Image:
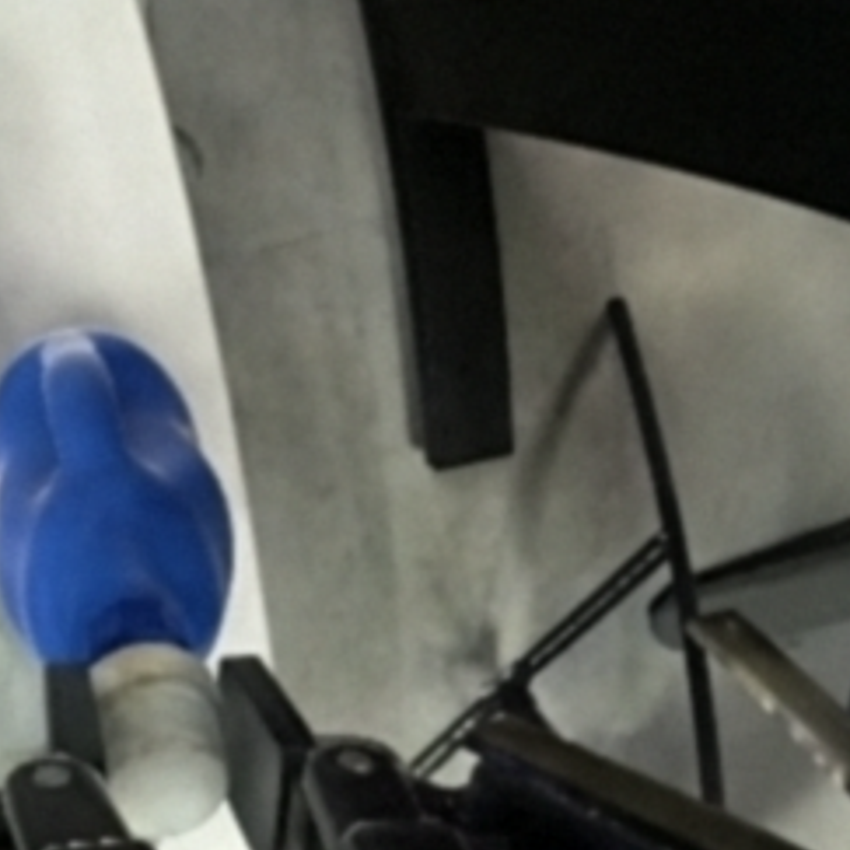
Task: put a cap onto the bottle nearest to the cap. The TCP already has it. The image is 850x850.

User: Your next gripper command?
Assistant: Shift the cap 2 mm farther from the camera. Then guide it straight on.
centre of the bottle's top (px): (138, 666)
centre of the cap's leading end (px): (146, 704)
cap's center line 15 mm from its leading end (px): (158, 758)
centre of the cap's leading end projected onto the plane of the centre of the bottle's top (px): (135, 656)
